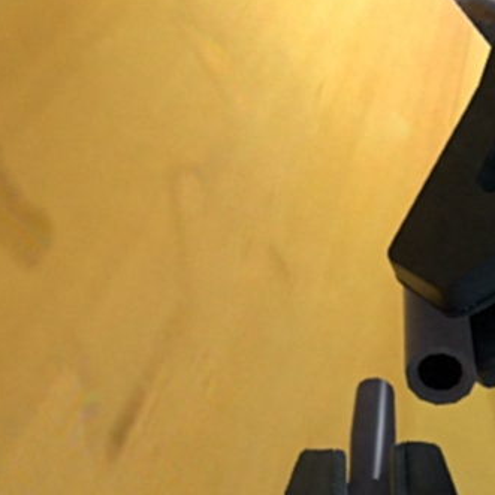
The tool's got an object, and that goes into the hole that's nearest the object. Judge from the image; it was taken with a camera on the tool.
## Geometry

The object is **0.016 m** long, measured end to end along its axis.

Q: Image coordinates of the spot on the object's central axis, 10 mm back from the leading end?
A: (371, 475)
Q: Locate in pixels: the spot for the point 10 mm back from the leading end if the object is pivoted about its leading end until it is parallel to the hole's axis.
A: (371, 464)
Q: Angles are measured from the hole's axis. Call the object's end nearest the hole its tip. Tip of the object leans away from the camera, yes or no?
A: No
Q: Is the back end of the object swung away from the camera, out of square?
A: Yes
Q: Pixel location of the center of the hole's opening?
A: (440, 375)
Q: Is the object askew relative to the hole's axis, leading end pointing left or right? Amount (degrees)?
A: right, 1°
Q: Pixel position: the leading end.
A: (375, 391)
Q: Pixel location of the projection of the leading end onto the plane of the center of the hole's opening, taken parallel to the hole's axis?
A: (376, 370)
